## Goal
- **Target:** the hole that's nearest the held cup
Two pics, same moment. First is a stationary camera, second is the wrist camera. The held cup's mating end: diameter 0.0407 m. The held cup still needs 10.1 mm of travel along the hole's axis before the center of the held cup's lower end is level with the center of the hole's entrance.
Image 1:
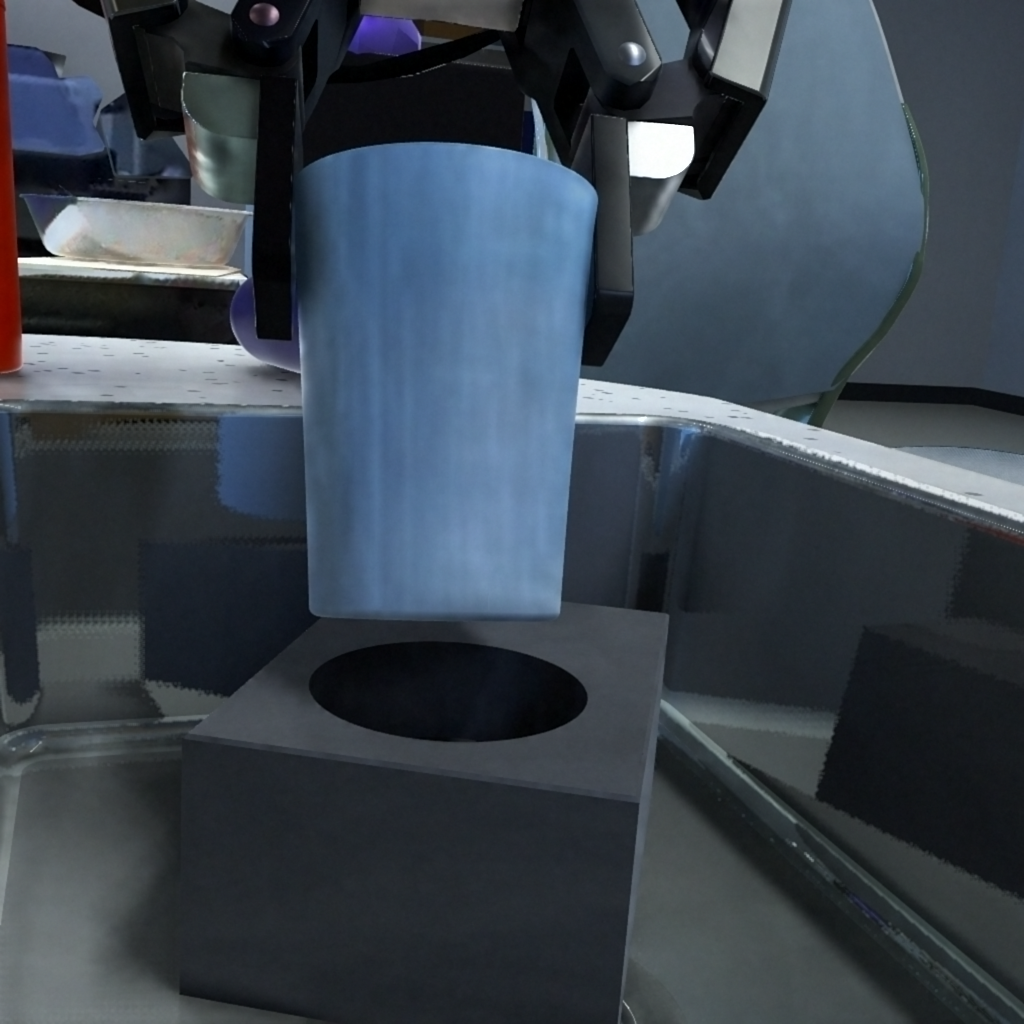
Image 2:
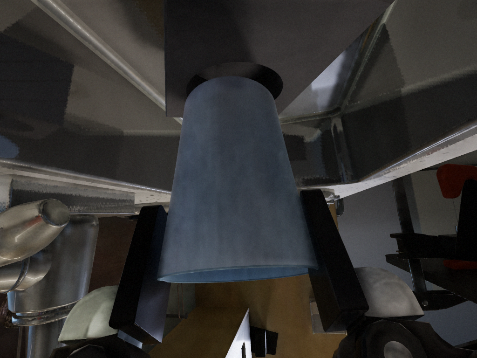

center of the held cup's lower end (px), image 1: (435, 618)
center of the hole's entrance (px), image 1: (449, 686)
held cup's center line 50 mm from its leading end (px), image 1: (443, 301)
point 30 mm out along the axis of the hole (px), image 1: (460, 497)
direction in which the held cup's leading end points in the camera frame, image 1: [-0.02, 1.00, -0.07]
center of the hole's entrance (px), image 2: (234, 92)
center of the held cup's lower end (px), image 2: (230, 111)
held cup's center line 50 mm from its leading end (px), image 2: (236, 224)
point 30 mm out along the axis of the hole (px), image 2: (239, 157)
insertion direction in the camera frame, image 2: [-0.07, -0.98, 0.17]
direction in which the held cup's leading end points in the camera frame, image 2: [-0.06, -0.90, 0.44]
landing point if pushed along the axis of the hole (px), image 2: (228, 89)
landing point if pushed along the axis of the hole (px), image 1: (431, 679)

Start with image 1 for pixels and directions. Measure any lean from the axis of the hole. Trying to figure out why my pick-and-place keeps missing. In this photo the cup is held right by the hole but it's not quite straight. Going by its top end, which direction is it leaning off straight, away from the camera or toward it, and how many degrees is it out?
Away from the camera, 16°

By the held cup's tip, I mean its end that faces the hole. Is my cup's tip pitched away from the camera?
No.

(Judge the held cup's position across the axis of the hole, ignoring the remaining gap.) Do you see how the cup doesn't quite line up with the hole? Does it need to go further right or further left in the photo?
It needs to go further right.

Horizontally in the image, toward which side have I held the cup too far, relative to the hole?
The left.

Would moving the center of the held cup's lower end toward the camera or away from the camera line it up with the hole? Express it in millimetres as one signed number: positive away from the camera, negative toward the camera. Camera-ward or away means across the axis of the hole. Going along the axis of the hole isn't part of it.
-2.7

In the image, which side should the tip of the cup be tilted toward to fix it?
Left

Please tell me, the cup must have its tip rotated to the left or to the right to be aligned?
To the left.

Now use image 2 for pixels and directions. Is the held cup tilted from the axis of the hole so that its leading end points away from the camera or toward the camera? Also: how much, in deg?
away, 16°

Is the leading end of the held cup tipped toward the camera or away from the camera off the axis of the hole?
away

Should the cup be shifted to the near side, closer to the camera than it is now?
No

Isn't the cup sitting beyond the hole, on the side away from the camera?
No
